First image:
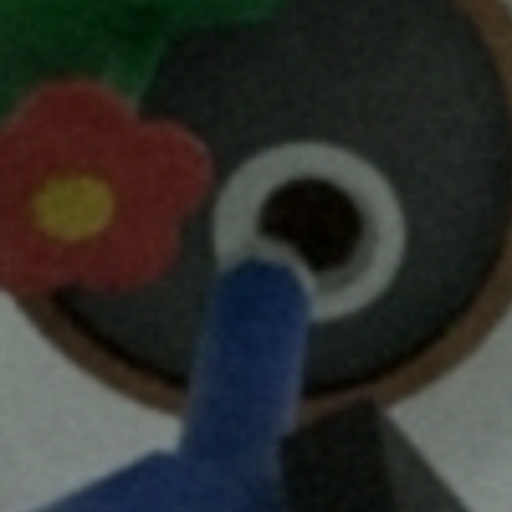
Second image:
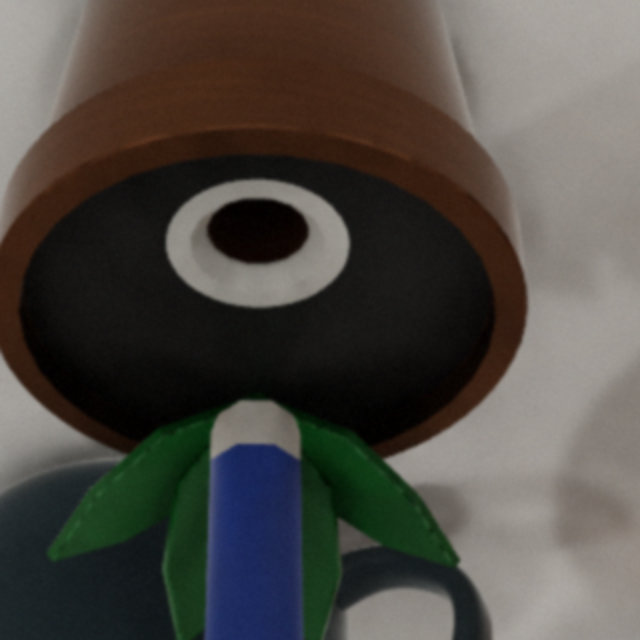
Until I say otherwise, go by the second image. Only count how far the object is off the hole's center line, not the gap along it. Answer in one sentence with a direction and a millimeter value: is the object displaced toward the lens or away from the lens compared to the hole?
It is displaced 5.0 mm away from the lens.
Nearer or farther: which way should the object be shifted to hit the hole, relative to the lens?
Nearer
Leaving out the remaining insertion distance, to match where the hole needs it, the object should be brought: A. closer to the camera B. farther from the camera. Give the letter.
A
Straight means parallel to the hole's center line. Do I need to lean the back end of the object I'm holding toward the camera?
No.
